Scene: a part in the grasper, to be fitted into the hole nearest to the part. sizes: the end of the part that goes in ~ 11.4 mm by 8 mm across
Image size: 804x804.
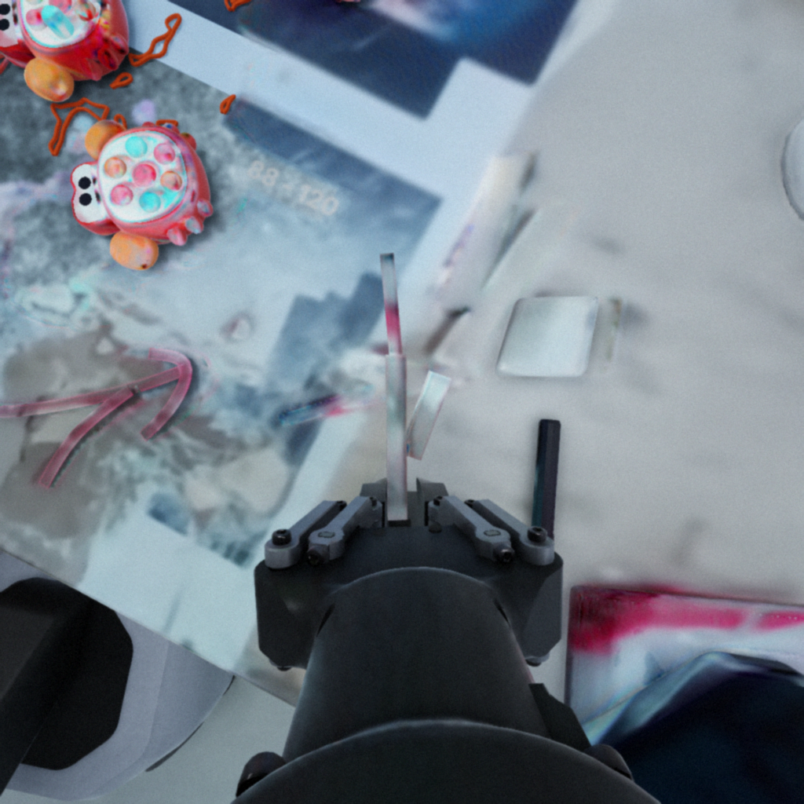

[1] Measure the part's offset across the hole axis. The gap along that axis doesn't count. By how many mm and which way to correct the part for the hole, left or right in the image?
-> 1.9 mm right
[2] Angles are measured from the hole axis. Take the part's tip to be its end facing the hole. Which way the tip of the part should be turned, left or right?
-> It should be turned to the left.
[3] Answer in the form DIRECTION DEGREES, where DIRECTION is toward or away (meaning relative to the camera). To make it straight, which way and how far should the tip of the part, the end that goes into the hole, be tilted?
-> away 10.4
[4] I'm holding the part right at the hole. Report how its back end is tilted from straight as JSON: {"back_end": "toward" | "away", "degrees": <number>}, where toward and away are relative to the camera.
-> {"back_end": "away", "degrees": 10.4}
